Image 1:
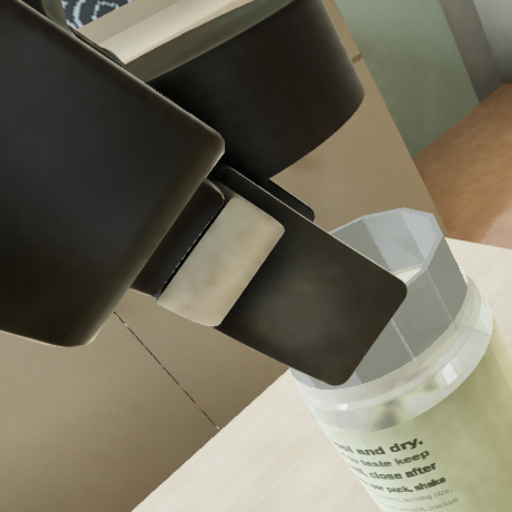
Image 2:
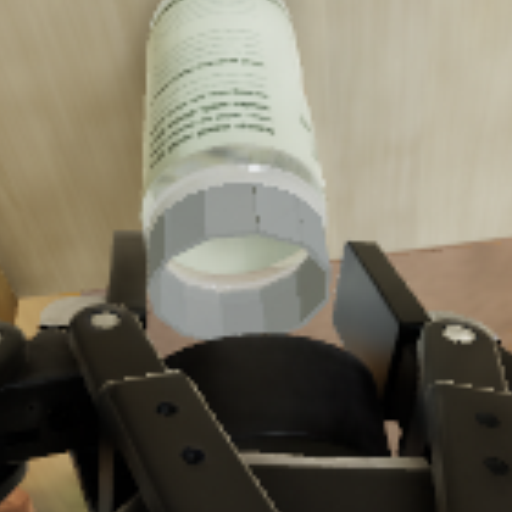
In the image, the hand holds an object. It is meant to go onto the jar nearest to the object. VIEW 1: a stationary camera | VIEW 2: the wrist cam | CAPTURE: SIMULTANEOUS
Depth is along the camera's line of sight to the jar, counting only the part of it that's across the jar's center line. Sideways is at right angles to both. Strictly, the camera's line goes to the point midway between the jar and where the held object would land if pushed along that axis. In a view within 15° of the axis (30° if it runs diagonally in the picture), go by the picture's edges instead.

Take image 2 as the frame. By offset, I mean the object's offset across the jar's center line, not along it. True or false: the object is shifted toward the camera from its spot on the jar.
True
